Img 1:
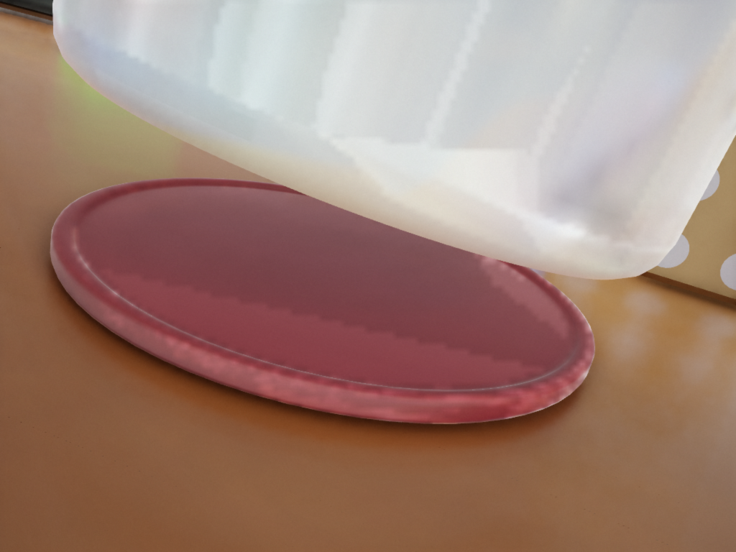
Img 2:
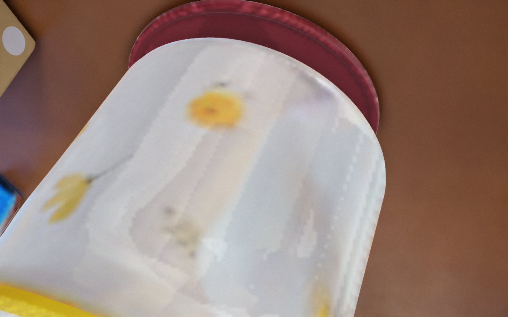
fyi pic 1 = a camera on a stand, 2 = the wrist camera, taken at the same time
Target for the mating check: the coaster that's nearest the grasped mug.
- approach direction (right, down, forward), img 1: [-0.23, 0.91, 0.34]
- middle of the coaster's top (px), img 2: x=248, y=110
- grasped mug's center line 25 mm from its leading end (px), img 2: x=221, y=205
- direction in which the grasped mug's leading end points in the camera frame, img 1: [-0.35, 0.89, 0.30]
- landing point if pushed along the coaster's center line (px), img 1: x=338, y=267
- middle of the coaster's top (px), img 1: x=339, y=254
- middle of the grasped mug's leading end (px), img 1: x=364, y=158
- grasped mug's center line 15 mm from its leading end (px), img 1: x=400, y=62
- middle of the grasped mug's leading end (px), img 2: x=250, y=146
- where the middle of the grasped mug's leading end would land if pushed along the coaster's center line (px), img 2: x=263, y=104

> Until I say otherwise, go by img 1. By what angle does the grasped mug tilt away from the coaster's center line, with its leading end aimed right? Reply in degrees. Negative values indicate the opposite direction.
-6.8

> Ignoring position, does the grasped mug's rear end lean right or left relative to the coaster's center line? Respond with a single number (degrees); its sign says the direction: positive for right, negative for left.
6.8
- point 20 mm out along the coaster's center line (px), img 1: x=365, y=141
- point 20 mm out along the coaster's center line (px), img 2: x=233, y=154

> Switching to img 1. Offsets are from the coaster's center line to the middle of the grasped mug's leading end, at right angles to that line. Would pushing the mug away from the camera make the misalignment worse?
No

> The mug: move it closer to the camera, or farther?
Farther
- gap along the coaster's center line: 1.83 cm

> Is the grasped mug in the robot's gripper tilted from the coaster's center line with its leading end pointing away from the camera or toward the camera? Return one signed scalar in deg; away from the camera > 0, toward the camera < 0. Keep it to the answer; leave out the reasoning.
-2.0

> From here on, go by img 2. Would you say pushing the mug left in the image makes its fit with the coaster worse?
No

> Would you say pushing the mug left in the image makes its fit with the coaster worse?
No

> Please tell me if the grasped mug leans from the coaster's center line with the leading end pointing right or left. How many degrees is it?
6.4° right
